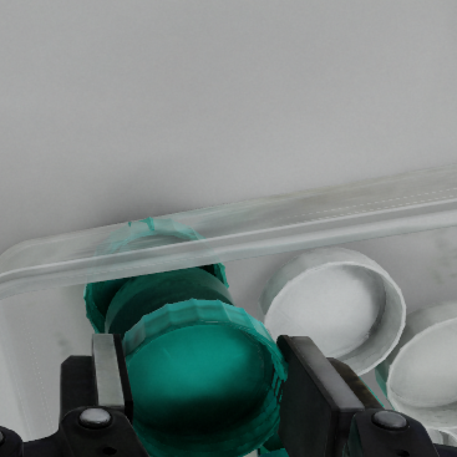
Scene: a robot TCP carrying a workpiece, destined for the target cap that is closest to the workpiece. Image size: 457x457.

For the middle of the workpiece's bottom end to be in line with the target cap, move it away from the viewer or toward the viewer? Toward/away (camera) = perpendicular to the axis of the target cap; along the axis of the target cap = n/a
away

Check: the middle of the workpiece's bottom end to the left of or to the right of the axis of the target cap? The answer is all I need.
right

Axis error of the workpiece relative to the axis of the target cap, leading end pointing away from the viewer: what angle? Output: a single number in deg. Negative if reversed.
-1
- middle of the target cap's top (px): (175, 344)
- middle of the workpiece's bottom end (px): (192, 370)
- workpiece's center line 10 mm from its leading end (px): (199, 394)
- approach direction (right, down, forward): [0.02, -0.46, 0.89]
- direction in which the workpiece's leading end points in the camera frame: [0.01, -0.47, 0.88]
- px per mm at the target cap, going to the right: 3.7
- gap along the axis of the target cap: 23.2 mm
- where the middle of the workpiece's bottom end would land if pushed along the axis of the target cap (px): (180, 324)
